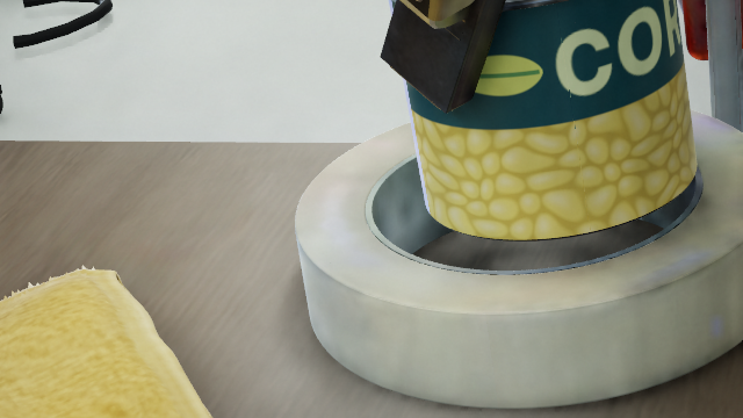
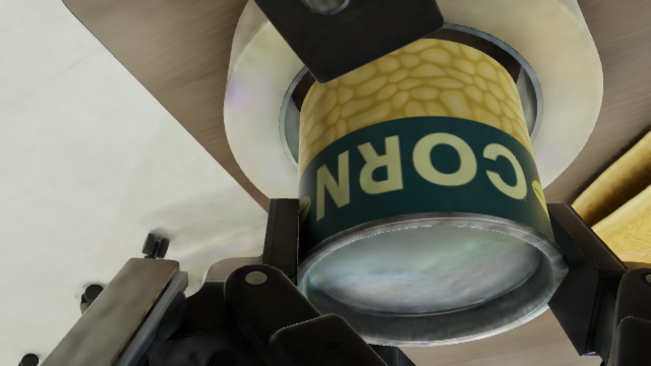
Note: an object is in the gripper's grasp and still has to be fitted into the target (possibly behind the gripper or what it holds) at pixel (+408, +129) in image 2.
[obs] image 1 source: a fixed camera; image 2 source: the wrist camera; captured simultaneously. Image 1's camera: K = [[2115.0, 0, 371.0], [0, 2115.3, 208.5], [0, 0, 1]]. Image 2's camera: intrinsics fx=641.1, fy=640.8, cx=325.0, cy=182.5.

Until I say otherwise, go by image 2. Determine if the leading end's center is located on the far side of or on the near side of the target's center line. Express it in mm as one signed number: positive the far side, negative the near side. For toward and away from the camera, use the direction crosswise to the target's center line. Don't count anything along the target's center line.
-7.9
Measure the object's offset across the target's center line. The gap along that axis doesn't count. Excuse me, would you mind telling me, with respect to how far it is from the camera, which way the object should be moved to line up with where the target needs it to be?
Farther from the camera
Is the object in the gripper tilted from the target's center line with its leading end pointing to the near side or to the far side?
Near side
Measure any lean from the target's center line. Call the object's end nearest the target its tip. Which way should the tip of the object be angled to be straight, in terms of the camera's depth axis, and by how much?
Away from the camera, 4.0°
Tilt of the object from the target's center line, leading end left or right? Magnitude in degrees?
Right, 0.5°
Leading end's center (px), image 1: [560, 182]
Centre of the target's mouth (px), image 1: [532, 192]
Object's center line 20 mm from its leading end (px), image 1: [548, 102]
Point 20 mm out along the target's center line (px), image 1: [524, 115]
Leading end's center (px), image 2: [408, 120]
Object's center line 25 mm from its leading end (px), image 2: [415, 189]
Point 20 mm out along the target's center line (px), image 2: [414, 179]
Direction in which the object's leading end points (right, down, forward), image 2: [0.00, -0.80, 0.59]
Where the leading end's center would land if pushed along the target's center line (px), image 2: [407, 111]
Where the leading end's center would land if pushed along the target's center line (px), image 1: [561, 197]
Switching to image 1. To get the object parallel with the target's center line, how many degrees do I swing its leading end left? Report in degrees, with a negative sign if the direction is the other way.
3.1
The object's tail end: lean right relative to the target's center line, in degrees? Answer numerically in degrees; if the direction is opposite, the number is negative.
-3.1
